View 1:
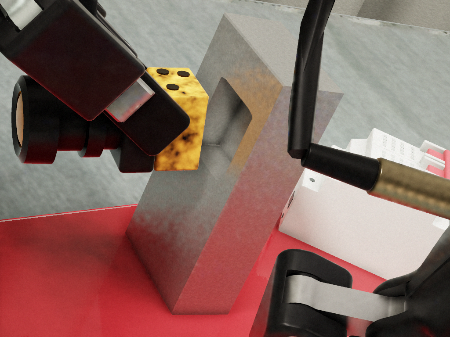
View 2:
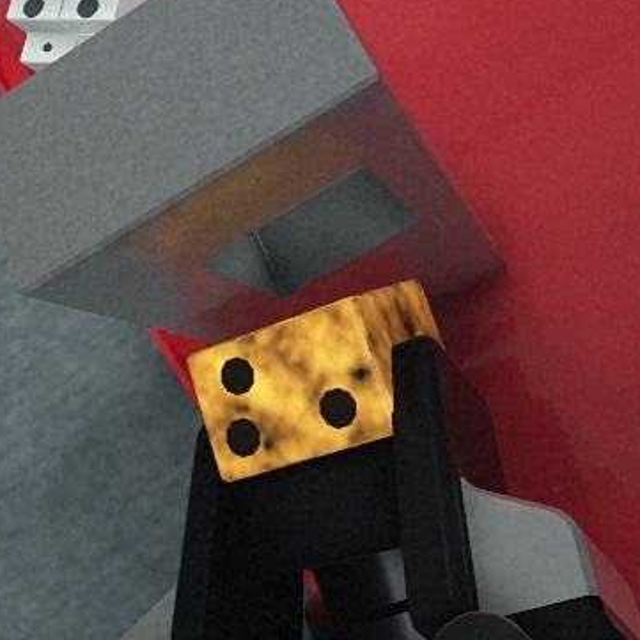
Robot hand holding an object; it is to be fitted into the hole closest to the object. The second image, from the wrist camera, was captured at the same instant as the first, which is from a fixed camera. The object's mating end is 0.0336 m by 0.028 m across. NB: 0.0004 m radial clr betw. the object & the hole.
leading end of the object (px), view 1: (194, 118)
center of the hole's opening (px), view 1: (220, 129)
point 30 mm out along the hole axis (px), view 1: (157, 123)
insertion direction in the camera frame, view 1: [0.82, 0.06, 0.57]
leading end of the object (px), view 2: (310, 313)
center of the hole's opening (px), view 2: (317, 240)
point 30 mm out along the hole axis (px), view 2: (403, 417)
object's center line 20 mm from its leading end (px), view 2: (353, 442)
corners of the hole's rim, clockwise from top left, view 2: (194, 263), (364, 162), (419, 221), (282, 300)
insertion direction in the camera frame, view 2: [-0.40, -0.79, 0.47]
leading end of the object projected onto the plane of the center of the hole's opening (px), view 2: (285, 259)
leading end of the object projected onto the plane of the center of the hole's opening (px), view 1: (214, 120)

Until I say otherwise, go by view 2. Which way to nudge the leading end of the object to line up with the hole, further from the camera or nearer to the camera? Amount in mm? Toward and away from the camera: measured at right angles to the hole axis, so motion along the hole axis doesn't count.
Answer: 1 mm nearer

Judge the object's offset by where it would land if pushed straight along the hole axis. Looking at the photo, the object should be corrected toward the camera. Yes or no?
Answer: Yes

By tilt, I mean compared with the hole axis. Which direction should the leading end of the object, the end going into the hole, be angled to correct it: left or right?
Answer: left

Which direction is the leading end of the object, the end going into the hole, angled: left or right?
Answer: right

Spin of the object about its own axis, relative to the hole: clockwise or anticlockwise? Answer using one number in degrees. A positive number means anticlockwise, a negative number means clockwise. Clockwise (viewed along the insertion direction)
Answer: 9

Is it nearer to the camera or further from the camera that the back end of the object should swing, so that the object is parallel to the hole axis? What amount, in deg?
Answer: 15° nearer

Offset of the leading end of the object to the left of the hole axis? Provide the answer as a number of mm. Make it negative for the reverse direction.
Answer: 6

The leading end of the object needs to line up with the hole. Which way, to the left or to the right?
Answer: right
